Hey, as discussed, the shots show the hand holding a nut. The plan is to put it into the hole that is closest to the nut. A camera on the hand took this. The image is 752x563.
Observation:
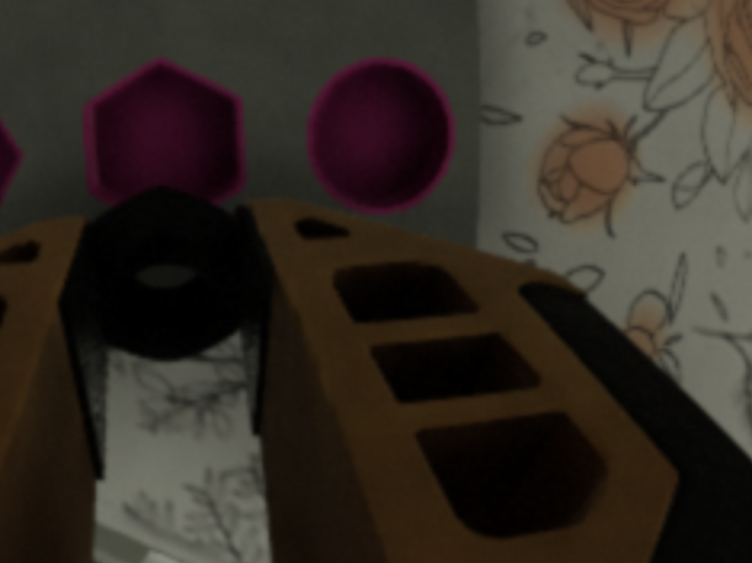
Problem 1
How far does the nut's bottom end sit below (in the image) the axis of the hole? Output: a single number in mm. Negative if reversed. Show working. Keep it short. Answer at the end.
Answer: Leading end at (163,250), hole at (164,146)
Gap along the axis ≈ 17.2 mm
Pushed straight in, it lands at (165,218)
Its miss has a component of 71.5 px down in the image
Scale that way ≈ 6.89 px/mm
Offset = 71.5 / 6.89 = 10.4 mm
Final answer: 10.4

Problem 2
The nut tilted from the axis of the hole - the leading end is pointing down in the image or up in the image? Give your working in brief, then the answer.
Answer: Leading end at (163,250)
10 mm back along its center line: (165,303)
If it were straight, that would be at (161,274)
The difference has a component of 31.3 px down in the image
At about 8.57 px/mm, that's 31.3 / 8.57 = 3.7 mm
Its tail end leans asin(3.7 / 10) = 22° that way, so its leading end points up in the image
Final answer: up
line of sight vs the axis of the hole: 8°
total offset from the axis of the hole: 10.4 mm
